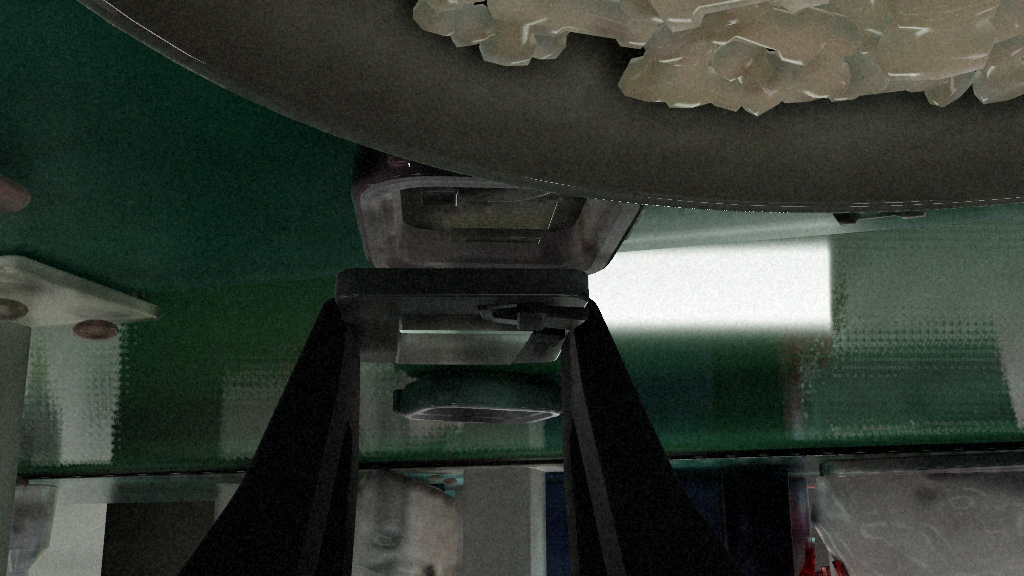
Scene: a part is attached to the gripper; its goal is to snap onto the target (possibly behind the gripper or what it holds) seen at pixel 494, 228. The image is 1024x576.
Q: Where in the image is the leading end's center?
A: (460, 309)
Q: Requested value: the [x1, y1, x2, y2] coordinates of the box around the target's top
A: [378, 174, 620, 268]
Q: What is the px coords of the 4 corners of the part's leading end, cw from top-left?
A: (333, 267), (591, 268), (555, 341), (358, 341)
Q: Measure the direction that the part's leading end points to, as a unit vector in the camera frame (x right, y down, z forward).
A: [-0.02, -0.96, 0.27]
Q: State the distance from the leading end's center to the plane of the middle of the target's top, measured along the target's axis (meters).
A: 0.0106
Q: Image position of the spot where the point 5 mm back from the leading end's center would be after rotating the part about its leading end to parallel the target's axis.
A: (459, 347)
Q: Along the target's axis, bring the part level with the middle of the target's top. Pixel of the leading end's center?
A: (460, 231)
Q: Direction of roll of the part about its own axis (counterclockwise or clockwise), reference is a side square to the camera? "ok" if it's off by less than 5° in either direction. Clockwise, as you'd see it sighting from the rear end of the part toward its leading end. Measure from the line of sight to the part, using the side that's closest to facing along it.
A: ok
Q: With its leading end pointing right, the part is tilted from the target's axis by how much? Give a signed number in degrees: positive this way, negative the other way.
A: -1
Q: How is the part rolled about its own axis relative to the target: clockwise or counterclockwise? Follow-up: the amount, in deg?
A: 1° counterclockwise
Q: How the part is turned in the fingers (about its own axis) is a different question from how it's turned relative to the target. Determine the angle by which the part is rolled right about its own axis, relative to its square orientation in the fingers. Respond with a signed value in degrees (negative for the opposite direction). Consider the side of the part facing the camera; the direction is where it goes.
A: +1
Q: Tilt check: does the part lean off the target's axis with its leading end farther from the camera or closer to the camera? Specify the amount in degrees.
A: 1° farther
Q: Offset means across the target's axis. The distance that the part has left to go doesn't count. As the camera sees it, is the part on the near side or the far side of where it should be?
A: the far side
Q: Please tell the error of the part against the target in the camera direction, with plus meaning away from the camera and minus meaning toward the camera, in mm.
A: +1.5 mm
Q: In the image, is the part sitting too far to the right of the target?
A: No
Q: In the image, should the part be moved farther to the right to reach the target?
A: Yes
